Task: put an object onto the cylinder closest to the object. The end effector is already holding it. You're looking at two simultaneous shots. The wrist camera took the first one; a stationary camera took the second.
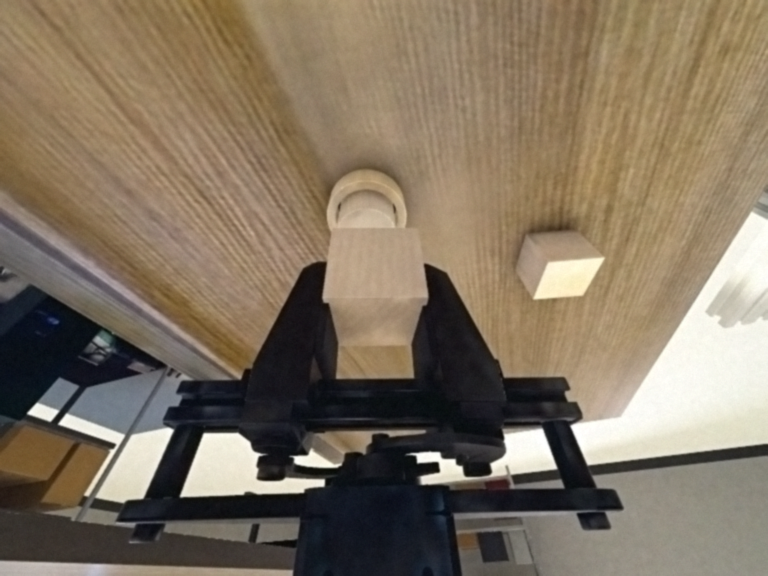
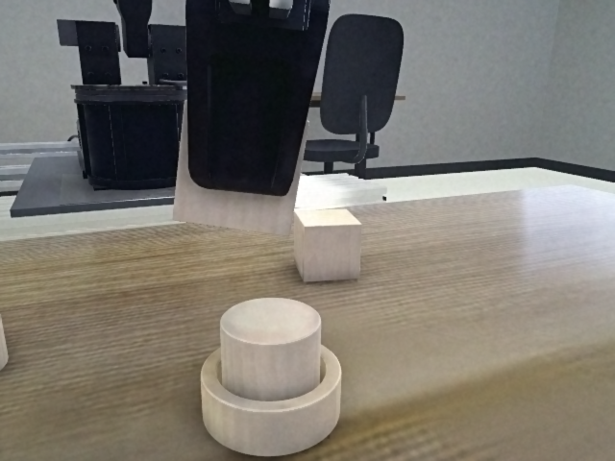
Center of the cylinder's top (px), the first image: [366, 236]
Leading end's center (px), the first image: [375, 257]
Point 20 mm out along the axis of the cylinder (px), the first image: [366, 261]
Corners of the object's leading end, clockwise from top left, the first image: [331, 227], [418, 227], [410, 282], [340, 282]
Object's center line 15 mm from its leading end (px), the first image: [375, 289]
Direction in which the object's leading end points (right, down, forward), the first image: [-0.02, -0.79, 0.61]
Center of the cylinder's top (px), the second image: [270, 317]
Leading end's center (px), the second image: [234, 213]
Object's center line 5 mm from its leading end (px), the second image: [237, 196]
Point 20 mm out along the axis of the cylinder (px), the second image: [270, 252]
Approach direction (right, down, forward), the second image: [-0.02, 0.96, 0.29]
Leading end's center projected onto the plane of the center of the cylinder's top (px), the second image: [237, 312]
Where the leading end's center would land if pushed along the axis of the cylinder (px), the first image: [374, 218]
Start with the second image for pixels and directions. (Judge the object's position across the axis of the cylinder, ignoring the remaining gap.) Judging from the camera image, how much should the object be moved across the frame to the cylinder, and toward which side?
9.7 mm toward the right
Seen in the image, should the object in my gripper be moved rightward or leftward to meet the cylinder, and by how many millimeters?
Rightward, 9.7 mm
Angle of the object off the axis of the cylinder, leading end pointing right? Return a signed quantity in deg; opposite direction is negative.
-9
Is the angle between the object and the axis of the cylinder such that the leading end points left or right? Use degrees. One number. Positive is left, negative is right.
9
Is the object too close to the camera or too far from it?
Too far
